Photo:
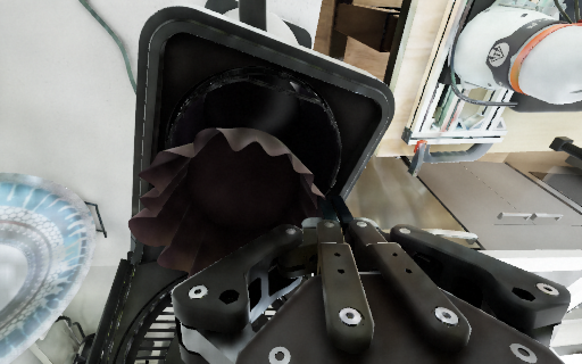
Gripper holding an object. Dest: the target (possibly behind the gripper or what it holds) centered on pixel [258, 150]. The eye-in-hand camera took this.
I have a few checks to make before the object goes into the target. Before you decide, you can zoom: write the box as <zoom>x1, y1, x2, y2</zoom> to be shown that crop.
<zoom>120, 10, 420, 310</zoom>
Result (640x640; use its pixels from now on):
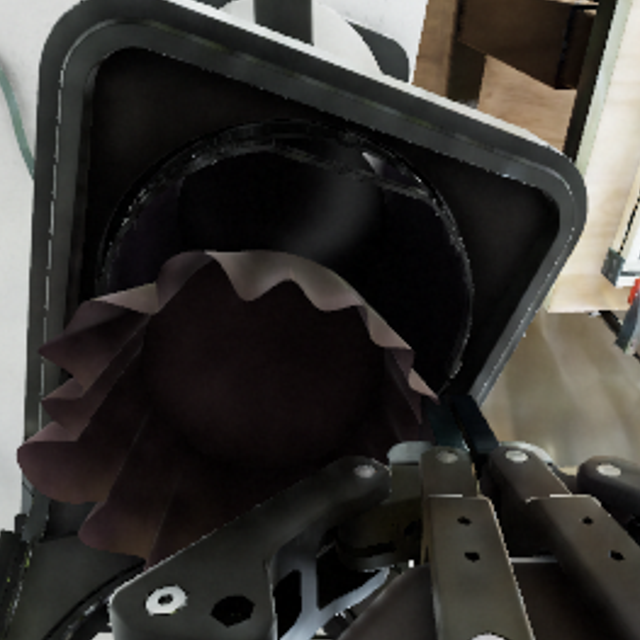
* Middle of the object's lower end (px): [266, 368]
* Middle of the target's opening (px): [294, 298]
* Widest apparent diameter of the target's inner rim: 348 px
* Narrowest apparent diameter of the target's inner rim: 302 px
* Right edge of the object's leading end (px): [384, 365]
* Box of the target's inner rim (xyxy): [113, 120, 459, 424]
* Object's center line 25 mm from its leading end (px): [262, 398]
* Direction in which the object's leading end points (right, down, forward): [-0.11, -0.41, 0.91]
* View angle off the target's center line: 29.7°
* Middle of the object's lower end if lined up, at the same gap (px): [297, 330]
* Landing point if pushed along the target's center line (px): [266, 335]
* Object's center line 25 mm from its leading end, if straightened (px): [266, 411]
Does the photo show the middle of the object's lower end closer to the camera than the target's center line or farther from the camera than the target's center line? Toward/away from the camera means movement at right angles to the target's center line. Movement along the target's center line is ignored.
Farther
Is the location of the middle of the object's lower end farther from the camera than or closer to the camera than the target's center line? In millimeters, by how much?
17 mm farther
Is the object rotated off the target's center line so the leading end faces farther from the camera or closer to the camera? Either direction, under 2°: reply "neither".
Farther
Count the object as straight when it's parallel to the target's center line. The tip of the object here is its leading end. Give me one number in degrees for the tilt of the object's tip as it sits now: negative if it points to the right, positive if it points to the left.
-2.4°
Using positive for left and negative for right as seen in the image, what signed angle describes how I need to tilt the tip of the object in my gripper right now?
2.4°
